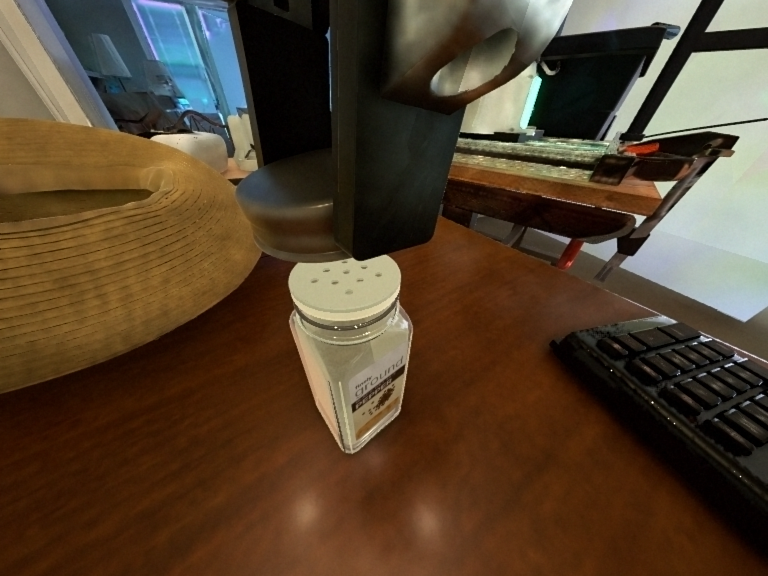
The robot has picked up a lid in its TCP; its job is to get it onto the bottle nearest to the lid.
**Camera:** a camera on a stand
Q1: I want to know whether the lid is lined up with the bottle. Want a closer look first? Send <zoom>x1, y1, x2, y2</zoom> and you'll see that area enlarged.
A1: <zoom>220, 100, 510, 390</zoom>
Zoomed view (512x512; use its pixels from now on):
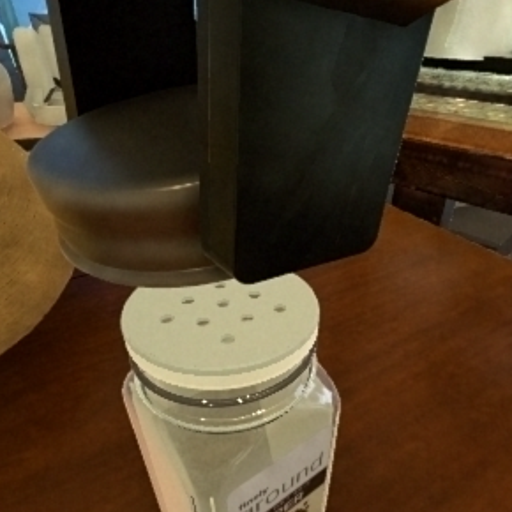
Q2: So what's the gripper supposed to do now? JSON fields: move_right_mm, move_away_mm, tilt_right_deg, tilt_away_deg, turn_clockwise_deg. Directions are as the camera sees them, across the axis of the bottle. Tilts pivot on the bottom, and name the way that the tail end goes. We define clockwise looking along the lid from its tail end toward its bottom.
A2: {"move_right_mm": 1.0, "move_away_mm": 4.7, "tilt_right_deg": 8, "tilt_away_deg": 5, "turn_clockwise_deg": 0}
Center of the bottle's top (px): [222, 303]
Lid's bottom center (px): [207, 201]
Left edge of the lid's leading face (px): [64, 226]
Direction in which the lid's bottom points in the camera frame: [0.09, 0.70, 0.70]
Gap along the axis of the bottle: 22.7 mm
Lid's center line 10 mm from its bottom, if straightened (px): [200, 133]
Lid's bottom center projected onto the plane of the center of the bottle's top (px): [218, 317]
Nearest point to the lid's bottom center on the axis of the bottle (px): [212, 191]
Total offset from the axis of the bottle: 4.9 mm
